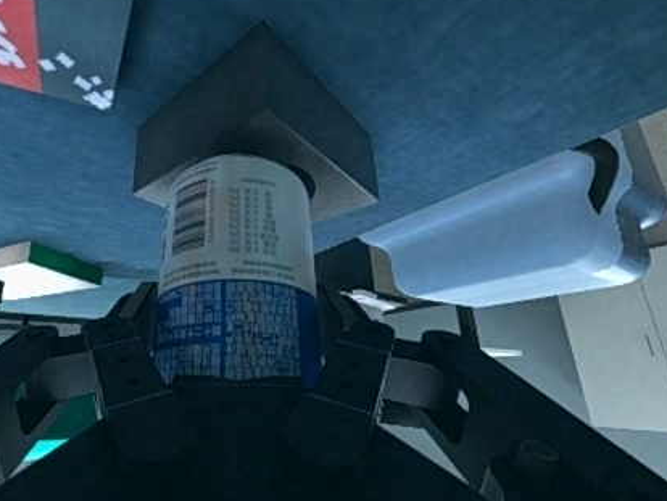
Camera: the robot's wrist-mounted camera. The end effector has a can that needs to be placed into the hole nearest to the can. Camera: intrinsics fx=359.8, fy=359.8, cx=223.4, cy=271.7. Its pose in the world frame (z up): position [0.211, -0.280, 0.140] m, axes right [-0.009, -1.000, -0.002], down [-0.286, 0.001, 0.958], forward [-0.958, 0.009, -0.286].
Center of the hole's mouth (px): (252, 195)
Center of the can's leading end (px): (237, 188)
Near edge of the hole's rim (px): (253, 159)
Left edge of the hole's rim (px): (191, 196)
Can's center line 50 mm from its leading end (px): (236, 289)
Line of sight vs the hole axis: 61°
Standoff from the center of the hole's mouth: 11 mm
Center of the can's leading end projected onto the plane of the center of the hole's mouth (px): (236, 168)

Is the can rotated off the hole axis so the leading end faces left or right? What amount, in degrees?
Right, 1°

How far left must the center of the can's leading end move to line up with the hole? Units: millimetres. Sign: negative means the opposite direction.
-8

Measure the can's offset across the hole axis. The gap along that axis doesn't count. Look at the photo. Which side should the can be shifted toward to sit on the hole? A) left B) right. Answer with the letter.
B

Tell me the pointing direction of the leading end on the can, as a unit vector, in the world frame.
[-0.10, -0.02, -1.00]

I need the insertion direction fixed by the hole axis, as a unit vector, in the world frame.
[0.00, 0.00, -1.00]

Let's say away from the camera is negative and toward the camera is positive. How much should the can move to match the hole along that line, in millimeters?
-26 mm

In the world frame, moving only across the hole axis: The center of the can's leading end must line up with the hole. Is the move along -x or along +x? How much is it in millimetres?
-x, 26 mm

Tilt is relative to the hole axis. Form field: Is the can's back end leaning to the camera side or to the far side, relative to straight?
The back end leans 6° to the camera side.

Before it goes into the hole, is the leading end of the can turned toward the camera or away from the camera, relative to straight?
away
